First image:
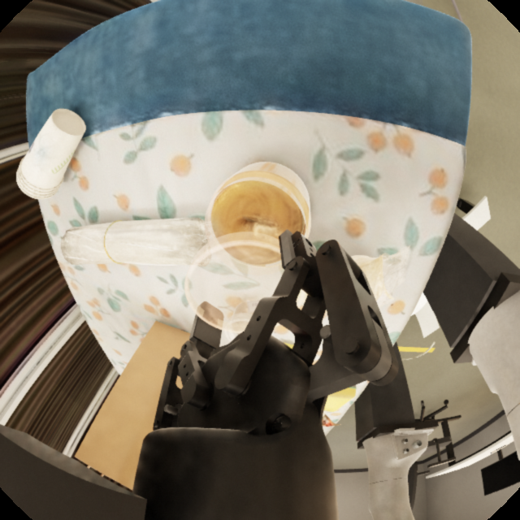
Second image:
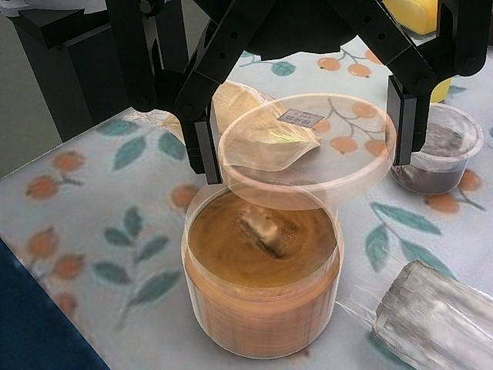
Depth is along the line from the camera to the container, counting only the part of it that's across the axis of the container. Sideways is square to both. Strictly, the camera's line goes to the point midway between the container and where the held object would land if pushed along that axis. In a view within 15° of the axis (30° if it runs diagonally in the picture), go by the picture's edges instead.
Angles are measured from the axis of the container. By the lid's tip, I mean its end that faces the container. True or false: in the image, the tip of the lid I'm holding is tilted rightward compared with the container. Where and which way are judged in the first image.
False
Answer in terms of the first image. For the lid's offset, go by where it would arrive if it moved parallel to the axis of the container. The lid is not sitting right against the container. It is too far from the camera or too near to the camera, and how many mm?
Too far from the camera, by 28.5 mm.
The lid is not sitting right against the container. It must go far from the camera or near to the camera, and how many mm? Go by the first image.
Near to the camera, by 28.5 mm.
